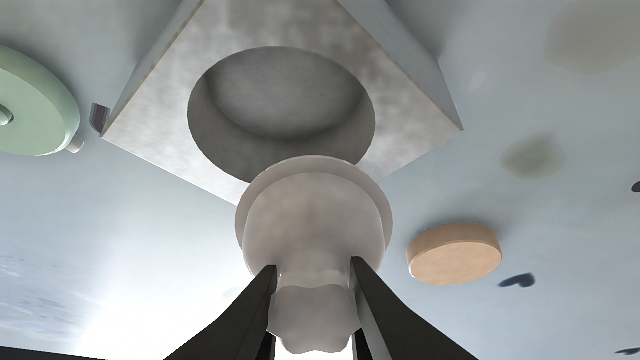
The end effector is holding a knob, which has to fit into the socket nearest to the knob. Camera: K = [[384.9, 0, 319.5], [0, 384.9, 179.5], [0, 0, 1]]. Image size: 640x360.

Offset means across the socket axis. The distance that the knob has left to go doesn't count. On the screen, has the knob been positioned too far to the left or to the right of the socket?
It has been positioned too far to the right.
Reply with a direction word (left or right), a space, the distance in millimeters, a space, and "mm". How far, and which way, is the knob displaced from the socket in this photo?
right 11.0 mm
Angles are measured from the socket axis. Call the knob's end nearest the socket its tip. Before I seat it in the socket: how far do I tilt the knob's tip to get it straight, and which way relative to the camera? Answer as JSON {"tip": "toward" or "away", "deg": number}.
{"tip": "toward", "deg": 22}
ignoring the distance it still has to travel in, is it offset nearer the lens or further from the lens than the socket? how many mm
further from the lens, 29.0 mm
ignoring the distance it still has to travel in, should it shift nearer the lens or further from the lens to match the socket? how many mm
nearer the lens, 29.0 mm
